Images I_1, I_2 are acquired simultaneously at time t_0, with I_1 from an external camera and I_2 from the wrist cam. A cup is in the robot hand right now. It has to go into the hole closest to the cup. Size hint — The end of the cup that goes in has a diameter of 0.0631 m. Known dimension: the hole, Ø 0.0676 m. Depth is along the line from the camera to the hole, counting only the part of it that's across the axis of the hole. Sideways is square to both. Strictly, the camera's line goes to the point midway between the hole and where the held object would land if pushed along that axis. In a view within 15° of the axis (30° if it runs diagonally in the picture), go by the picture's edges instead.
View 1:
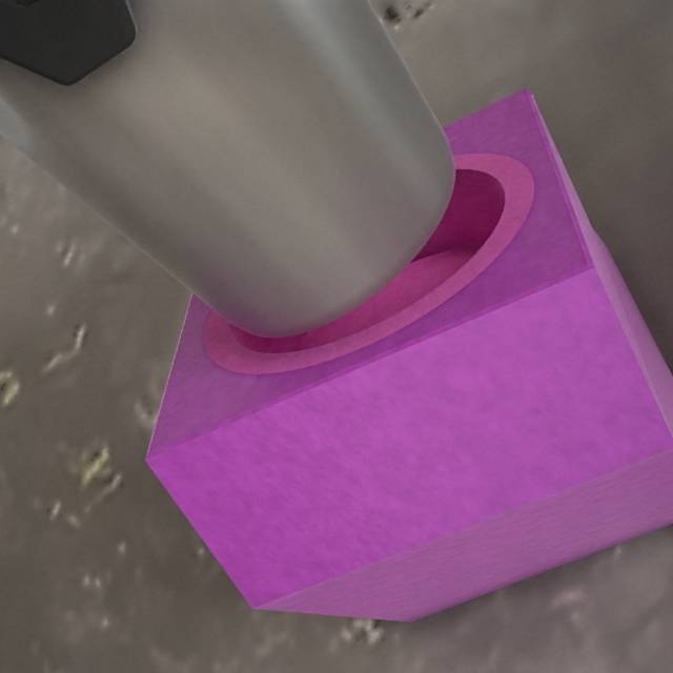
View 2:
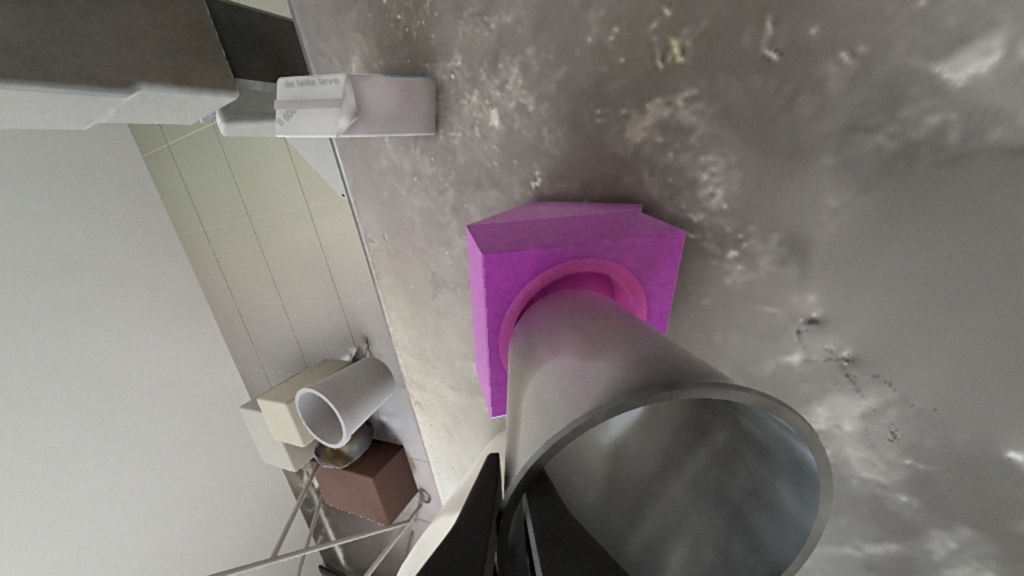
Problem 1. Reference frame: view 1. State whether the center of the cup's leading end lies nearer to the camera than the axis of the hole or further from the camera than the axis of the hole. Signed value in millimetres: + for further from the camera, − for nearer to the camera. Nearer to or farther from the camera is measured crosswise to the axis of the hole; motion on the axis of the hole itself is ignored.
-7.3
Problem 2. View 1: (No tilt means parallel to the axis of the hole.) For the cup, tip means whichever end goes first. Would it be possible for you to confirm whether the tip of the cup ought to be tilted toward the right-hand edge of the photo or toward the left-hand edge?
It ought to be tilted toward the left-hand edge.
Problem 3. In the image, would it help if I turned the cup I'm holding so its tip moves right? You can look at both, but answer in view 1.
No
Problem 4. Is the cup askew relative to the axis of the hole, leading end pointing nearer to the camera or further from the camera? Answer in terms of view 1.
further
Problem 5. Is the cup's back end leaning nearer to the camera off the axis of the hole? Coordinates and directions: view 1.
yes
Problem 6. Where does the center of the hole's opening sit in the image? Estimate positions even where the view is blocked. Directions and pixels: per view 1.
(363, 255)
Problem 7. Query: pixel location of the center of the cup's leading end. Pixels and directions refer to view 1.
(341, 234)
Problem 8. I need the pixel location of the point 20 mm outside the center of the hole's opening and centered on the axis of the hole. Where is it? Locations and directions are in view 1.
(320, 180)
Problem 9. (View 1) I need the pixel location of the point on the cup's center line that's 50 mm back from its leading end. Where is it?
(191, 58)
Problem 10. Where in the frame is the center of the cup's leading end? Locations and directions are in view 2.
(569, 345)
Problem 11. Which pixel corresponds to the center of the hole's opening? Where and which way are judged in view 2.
(576, 332)
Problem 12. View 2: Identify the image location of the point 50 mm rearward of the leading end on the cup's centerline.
(603, 409)
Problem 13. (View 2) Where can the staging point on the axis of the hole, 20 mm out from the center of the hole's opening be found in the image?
(593, 355)
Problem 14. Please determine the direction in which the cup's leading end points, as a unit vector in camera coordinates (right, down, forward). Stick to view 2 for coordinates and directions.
[-0.09, -0.31, 0.95]
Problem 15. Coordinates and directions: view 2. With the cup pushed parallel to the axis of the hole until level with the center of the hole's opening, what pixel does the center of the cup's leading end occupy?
(562, 334)
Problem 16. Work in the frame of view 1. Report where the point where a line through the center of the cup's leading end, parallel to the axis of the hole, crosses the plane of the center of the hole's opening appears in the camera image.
(361, 271)
